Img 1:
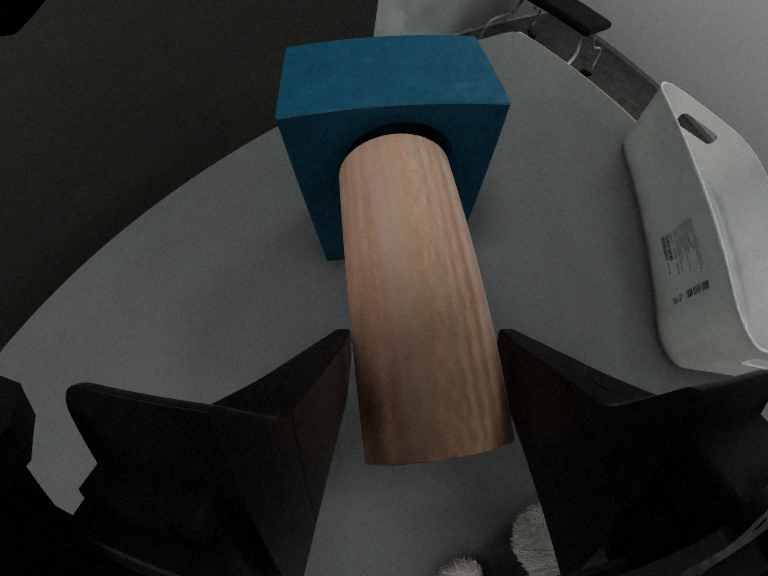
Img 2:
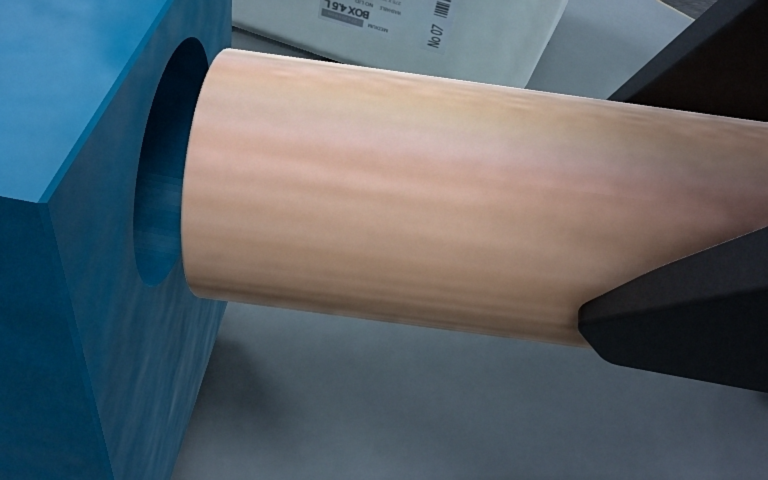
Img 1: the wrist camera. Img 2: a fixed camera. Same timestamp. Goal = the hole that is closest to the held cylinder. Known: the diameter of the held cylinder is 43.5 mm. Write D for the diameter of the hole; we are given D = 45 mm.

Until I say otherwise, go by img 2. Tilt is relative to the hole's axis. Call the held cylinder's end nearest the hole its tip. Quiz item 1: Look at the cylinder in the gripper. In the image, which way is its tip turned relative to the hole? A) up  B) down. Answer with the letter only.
B
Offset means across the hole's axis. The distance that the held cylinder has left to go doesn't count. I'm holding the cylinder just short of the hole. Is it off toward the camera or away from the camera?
It's off toward the camera.
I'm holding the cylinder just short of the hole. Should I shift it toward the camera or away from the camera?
I should shift it away from the camera.
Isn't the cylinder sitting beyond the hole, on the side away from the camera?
No
